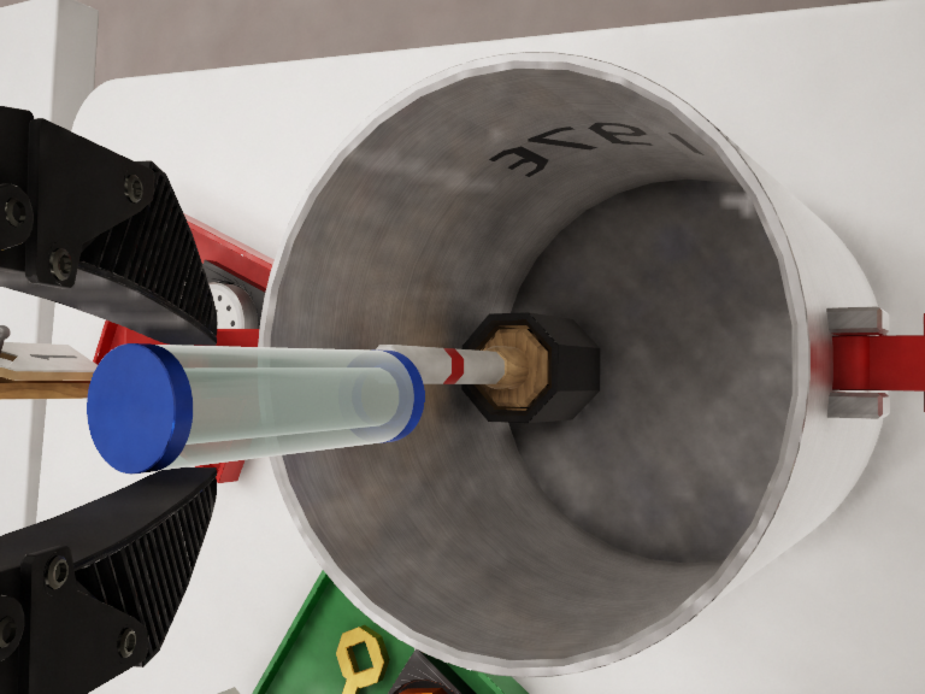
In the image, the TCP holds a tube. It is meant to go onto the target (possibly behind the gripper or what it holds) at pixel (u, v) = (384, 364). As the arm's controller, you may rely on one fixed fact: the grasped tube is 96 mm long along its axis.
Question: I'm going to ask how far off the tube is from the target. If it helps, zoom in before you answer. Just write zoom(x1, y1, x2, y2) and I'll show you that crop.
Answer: zoom(240, 310, 440, 510)
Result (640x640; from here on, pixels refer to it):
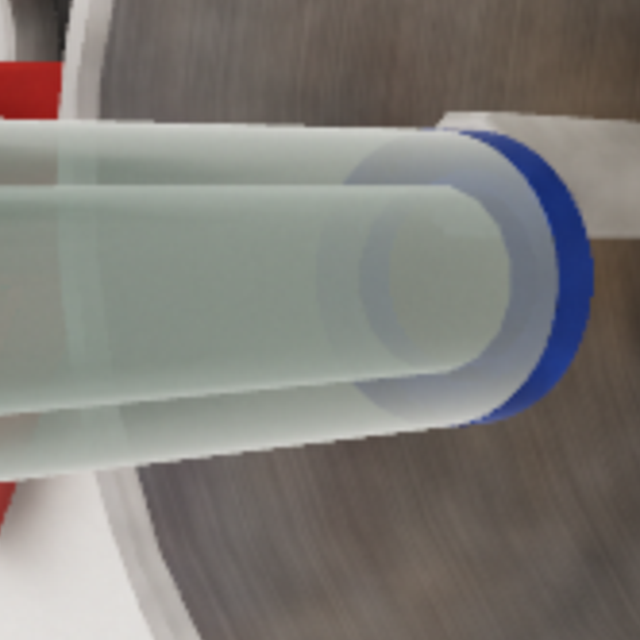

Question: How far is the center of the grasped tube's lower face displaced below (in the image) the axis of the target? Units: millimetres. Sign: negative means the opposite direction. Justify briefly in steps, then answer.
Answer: Leading end at [470, 276], target at [462, 174]
Gap along the axis ≈ 1.2 mm
Pushed straight on, it lands at [478, 276]
Its miss has a component of 101.6 px toward the bottom of the picture
Scale that way ≈ 10.43 px/mm
Offset = 101.6 / 10.43 = 9.7 mm
So: 9.7

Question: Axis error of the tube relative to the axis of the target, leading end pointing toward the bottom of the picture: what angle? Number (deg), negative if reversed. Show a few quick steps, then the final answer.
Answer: Leading end at [470, 276]
50 mm back along its center line: [113, 293]
If it were straight, that would be at [107, 282]
The difference has a component of 11.7 px toward the bottom of the picture
At about 12.44 px/mm, that's 11.7 / 12.44 = 0.9 mm
Its rear end leans asin(0.9 / 50) = 1° that way, so its leading end points toward the top of the picture
So: -1

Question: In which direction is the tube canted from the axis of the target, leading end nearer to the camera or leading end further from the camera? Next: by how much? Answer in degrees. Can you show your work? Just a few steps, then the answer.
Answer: If it were straight, the tube would be seen about 36° from end-on
It's seen about 35° from end-on
Its rear end leans 36 - 35 = 1° nearer to the camera, so its leading end points further from the camera
So: further, 1°

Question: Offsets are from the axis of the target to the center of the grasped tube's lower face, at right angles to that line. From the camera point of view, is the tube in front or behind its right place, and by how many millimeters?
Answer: In front, 2.1 mm

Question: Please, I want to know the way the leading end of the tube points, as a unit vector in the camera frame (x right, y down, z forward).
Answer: [0.50, 0.02, 0.86]

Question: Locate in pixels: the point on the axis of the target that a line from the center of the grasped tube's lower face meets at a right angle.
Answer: [454, 174]
